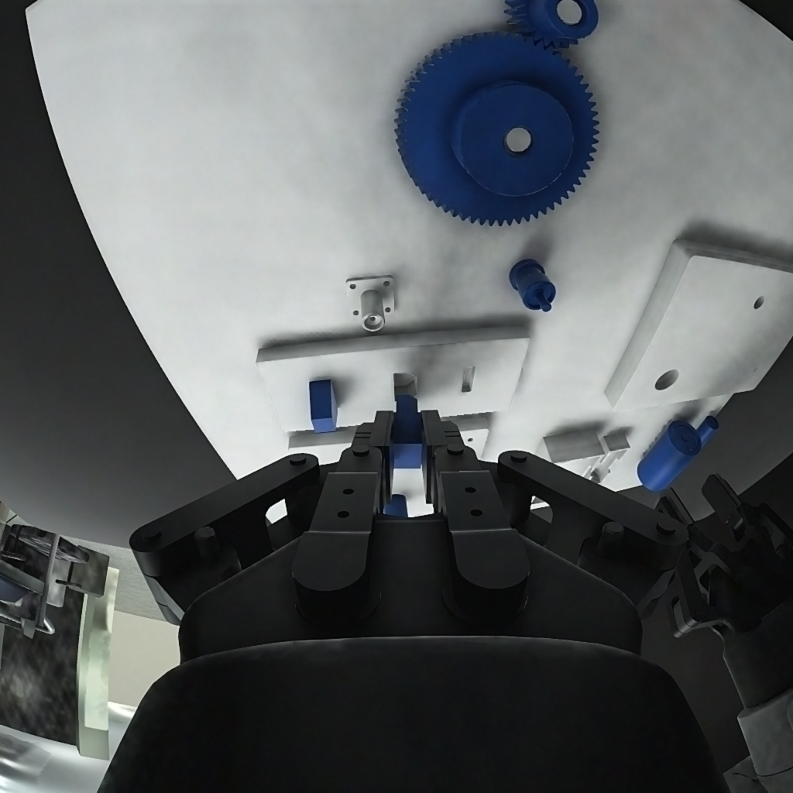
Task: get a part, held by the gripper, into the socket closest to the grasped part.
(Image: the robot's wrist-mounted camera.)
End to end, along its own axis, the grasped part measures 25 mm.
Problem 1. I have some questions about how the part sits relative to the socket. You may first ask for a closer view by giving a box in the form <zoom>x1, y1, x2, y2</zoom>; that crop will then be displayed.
<zoom>350, 350, 470, 470</zoom>
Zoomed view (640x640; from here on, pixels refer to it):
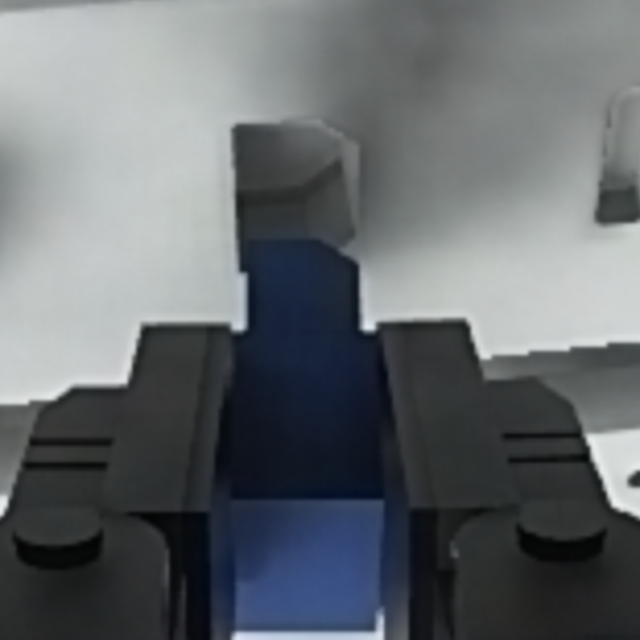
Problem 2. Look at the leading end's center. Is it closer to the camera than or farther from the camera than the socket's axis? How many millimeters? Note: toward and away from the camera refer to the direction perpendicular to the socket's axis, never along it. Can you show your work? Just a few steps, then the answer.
Leading end at [301, 304], socket at [296, 198]
Gap along the axis ≈ 7.3 mm
Pushed straight in, it lands at [291, 238]
Its miss has a component of 38.6 px farther from the camera
Scale that way ≈ 7.62 px/mm
Offset = 38.6 / 7.62 = 5.1 mm
Final answer: Farther, 5.1 mm
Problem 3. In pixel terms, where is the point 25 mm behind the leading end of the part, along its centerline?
[305, 566]
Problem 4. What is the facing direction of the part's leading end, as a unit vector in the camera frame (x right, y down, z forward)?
[0.00, -0.79, 0.62]
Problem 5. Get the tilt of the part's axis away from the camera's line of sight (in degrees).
53°
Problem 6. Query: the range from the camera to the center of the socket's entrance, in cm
17.3 cm
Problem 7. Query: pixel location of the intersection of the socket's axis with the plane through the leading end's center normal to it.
[306, 265]
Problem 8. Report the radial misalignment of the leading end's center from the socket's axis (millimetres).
5.2 mm
